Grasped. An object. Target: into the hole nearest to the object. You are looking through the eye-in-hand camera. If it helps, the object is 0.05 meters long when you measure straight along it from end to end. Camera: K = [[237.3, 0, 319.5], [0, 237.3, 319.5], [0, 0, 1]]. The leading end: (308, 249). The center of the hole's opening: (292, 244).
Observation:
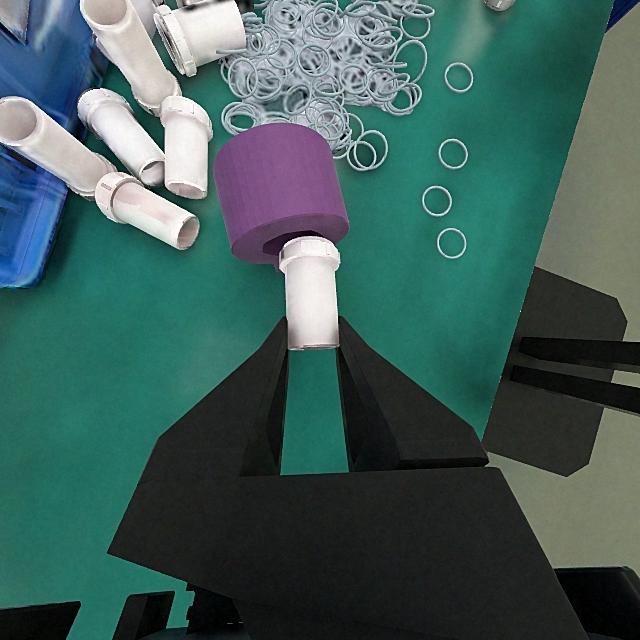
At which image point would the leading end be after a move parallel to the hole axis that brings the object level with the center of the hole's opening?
(306, 241)
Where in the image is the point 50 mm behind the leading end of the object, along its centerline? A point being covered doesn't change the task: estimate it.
(313, 347)
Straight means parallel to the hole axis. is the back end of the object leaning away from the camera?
no
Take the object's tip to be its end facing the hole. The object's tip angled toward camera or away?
away
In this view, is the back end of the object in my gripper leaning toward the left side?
Yes
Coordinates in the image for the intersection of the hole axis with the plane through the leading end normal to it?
(294, 252)
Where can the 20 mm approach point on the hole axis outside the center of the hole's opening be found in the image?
(301, 282)
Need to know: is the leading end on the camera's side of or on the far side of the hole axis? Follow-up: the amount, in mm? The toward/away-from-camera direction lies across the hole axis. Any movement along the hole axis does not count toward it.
far side, 1 mm
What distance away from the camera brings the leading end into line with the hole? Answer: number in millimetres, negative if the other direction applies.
-1
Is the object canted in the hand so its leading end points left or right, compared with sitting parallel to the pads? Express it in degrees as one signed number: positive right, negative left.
-2
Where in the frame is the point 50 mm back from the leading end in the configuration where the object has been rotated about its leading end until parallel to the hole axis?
(331, 344)
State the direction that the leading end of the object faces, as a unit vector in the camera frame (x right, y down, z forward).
[-0.06, -0.98, 0.18]
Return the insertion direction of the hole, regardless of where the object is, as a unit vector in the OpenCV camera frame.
[-0.24, -0.97, 0.01]
